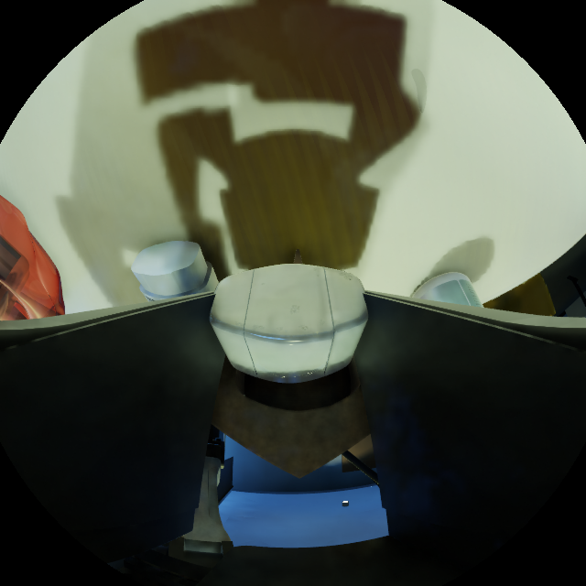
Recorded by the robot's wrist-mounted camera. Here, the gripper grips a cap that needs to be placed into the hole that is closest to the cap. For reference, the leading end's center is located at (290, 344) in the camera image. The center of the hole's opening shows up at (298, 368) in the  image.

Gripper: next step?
Swing the cap's tail end 6° towards the camera, pivoting on its leading end. Move the cap 3.2 mm right and 8.0 mm towards the camera. Then push it straight in.
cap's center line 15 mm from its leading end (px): (289, 320)
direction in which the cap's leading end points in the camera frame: [0.01, 0.70, 0.72]
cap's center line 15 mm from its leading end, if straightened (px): (289, 324)
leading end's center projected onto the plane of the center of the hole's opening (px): (290, 349)
